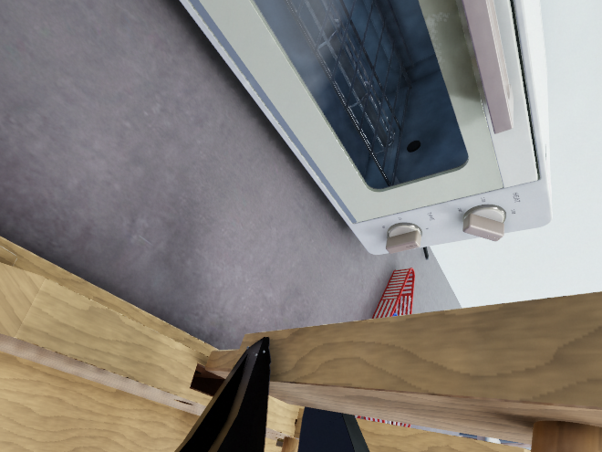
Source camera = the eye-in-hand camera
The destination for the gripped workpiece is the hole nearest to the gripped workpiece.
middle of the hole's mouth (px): (212, 383)
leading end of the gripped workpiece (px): (226, 368)
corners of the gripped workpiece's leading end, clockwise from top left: (211, 349), (248, 367), (241, 386), (203, 369)
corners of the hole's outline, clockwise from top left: (198, 363), (231, 379), (225, 401), (190, 387)
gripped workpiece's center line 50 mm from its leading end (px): (287, 370)
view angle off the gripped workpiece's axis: 26°
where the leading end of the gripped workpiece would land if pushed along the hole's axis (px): (218, 367)

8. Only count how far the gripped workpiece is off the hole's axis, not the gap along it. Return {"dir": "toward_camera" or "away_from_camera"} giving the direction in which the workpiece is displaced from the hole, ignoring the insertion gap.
{"dir": "away_from_camera"}

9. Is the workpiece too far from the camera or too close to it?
Too far from the camera, by 3.2 mm.

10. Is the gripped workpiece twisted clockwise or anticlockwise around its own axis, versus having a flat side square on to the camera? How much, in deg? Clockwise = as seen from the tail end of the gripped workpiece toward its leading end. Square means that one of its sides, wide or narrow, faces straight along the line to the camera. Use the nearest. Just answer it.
clockwise, 20°

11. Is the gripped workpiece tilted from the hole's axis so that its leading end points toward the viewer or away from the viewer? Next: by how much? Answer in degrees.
away, 17°

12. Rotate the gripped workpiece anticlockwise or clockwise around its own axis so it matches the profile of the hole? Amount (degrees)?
anticlockwise, 2°

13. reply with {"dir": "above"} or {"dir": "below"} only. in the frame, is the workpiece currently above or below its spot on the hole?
{"dir": "above"}

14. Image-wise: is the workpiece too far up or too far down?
Too far up
